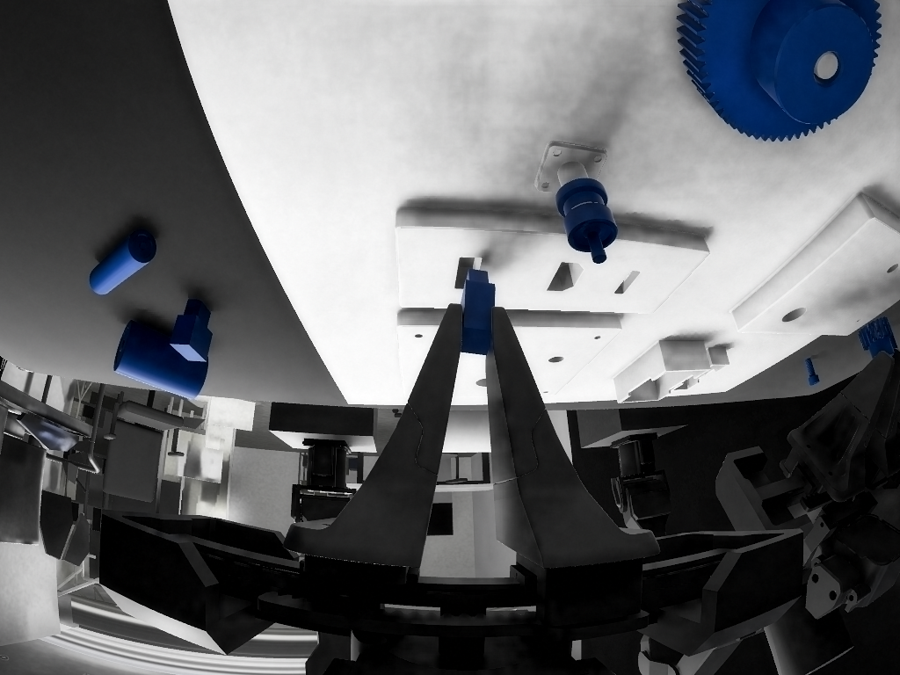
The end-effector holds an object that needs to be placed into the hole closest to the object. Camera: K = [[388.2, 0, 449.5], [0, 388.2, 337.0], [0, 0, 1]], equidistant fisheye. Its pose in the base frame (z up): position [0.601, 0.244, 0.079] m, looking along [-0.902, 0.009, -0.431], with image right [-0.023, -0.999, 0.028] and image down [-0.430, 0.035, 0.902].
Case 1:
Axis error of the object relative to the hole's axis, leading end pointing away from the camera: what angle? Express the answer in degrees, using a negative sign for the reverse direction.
+25
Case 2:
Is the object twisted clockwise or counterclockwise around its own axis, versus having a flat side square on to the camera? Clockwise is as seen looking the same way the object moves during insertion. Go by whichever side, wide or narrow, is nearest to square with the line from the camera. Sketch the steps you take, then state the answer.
Across its leading end, its midline runs from (463, 291) to (482, 293)
Square to the camera, that would run from (463, 292) to (482, 291)
So it's rolled about 13° clockwise
Answer: clockwise
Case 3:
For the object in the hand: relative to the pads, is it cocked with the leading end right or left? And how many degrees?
0 degrees
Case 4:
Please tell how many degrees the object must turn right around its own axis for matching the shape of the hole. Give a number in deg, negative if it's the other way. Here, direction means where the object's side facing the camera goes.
-4
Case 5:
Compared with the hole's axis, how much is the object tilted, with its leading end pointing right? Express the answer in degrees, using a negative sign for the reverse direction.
+1
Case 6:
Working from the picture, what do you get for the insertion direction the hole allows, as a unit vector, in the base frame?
[0.00, 0.00, -1.00]
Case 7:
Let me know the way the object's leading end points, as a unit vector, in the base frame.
[-0.42, -0.03, -0.91]
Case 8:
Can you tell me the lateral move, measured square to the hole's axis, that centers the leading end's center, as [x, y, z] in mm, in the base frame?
[0.1, 1.5, 0.0]
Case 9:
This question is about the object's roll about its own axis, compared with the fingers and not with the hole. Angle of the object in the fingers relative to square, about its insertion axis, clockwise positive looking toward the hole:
+6°
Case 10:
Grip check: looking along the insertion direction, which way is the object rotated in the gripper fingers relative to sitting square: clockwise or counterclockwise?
Clockwise
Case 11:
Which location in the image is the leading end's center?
(473, 292)
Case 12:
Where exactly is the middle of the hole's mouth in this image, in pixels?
(467, 274)
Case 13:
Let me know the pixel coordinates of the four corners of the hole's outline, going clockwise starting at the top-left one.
(459, 257), (482, 258), (474, 289), (454, 288)
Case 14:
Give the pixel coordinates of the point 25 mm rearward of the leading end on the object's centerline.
(475, 339)
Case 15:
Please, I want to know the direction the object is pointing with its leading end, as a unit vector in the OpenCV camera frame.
[0.02, -0.64, 0.77]
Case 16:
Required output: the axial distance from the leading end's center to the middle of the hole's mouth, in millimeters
7.7 mm
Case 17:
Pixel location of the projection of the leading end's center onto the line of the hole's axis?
(468, 292)
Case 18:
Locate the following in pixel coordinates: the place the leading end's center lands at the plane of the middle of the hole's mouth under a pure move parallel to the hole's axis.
(471, 274)
